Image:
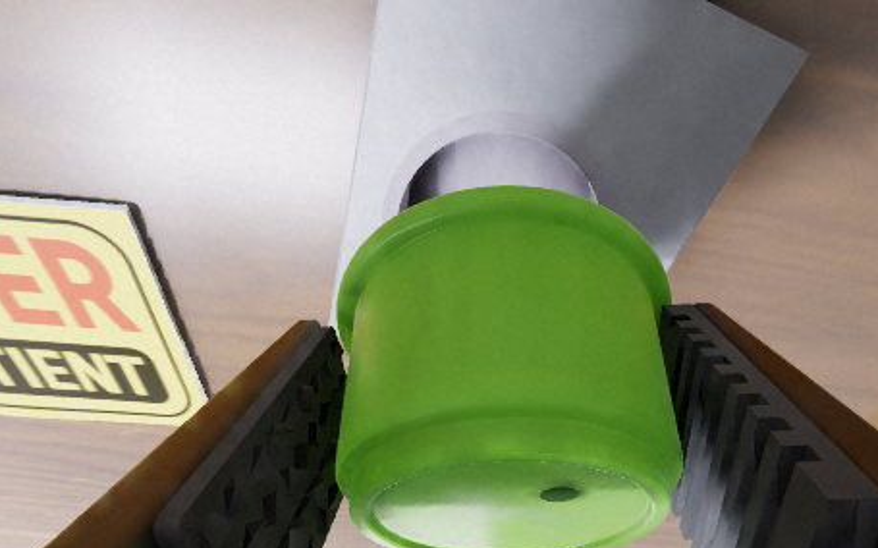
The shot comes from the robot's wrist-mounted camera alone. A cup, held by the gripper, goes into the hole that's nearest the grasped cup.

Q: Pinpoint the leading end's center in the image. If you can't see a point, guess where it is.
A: [502, 328]

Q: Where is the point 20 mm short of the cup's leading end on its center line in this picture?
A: [506, 441]

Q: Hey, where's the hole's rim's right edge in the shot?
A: [600, 245]

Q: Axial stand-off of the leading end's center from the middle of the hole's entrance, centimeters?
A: 5.47 cm

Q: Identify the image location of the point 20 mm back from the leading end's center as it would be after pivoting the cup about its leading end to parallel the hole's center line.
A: [502, 417]

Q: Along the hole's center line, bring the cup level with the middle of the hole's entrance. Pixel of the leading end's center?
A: [503, 206]

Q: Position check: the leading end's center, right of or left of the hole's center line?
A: Right

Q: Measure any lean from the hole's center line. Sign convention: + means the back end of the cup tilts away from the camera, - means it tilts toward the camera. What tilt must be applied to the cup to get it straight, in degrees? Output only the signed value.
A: -15

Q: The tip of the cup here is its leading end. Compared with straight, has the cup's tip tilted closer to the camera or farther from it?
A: Closer to the camera.

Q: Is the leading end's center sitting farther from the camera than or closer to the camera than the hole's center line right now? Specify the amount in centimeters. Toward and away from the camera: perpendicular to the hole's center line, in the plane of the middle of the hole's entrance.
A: 0.97 cm closer

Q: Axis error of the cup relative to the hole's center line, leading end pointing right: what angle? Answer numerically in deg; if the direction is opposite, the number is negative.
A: -2

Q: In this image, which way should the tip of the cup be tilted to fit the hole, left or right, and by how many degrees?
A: Right, 2 degrees
